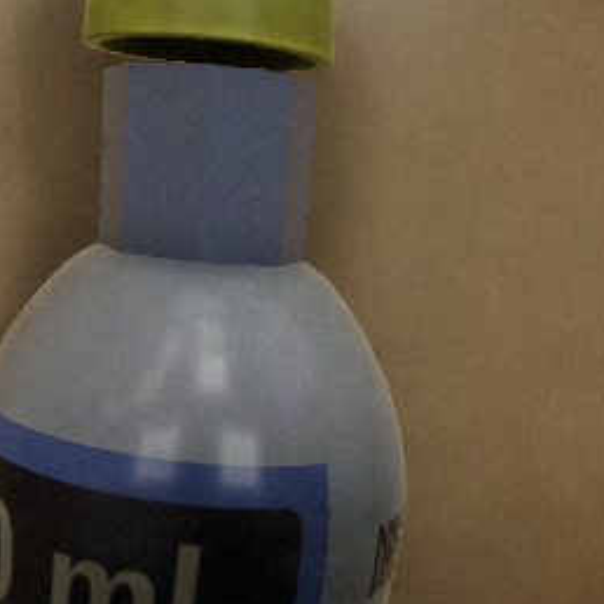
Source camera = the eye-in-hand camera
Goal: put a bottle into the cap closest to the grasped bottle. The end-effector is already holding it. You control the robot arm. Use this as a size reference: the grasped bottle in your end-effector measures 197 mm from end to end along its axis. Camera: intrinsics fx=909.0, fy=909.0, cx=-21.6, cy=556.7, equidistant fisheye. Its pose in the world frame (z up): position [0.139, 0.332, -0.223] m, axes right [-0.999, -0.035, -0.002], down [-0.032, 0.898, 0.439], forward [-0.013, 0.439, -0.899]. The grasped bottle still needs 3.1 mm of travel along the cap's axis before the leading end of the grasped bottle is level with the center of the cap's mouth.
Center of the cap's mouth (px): (207, 53)
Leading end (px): (209, 74)
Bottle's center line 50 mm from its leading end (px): (186, 428)
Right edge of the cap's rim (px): (317, 66)
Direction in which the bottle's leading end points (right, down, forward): [0.01, -0.90, -0.43]
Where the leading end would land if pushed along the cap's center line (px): (211, 52)
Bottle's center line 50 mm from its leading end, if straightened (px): (178, 427)

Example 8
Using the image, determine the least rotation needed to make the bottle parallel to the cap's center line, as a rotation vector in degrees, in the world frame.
[0, 0, -1]

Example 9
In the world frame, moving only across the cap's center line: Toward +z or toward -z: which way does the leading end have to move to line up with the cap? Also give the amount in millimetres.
-z, 1.6 mm

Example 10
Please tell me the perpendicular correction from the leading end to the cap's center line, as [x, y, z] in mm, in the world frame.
[0.1, 0.0, -1.6]

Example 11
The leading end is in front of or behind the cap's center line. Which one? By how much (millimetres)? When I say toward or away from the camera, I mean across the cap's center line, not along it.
Can't tell exactly from this view: somewhere between 11.0 mm in front and 1.0 mm behind. I'd look again from closer, or from another side.

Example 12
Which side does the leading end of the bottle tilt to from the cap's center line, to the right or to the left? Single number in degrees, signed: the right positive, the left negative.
-1
